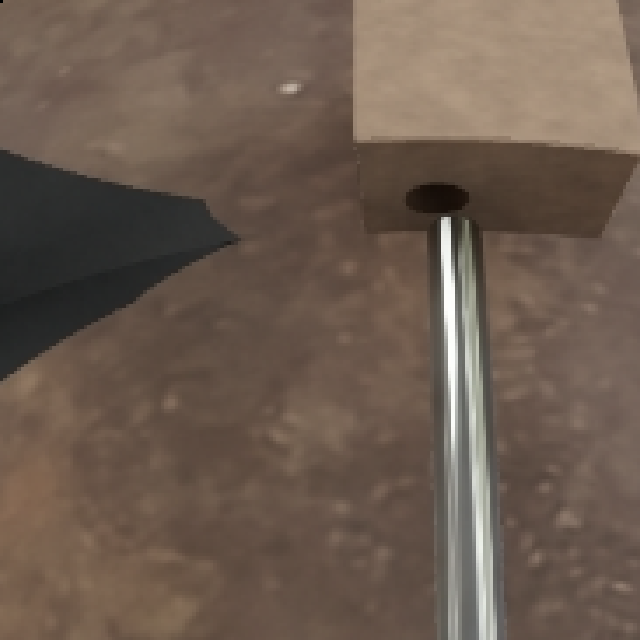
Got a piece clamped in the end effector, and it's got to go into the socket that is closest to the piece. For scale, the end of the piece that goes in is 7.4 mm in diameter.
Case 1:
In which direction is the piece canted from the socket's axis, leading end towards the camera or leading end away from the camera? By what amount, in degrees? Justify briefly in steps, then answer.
If it were straight, the piece would be seen about 57° from end-on
It's seen about 41° from end-on
Its back end leans 57 - 41 = 16° towards the camera, so its leading end points away from the camera
Answer: 16° away
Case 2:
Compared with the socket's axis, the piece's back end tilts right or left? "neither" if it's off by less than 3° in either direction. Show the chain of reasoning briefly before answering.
Leading end at [453, 228]
50 mm back along its center line: [467, 506]
If it were straight, that would be at [467, 540]
The difference has a component of 0.3 px left
At about 8.33 px/mm, that's 0.3 / 8.33 = 0.0 mm
Its back end leans asin(0.0 / 50) = 0° that way
Answer: neither
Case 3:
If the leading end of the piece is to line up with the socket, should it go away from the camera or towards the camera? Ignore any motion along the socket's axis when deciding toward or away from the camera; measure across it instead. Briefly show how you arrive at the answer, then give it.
Leading end at [453, 228], socket at [436, 199]
Gap along the axis ≈ 4.9 mm
Pushed straight in, it lands at [452, 203]
Its miss has a component of 5.4 px away from the camera
Scale that way ≈ 3.52 px/mm
Offset = 5.4 / 3.52 = 1.5 mm
Answer: Towards
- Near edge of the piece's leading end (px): [452, 210]
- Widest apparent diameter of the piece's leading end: 55 px
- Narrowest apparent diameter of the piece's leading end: 34 px
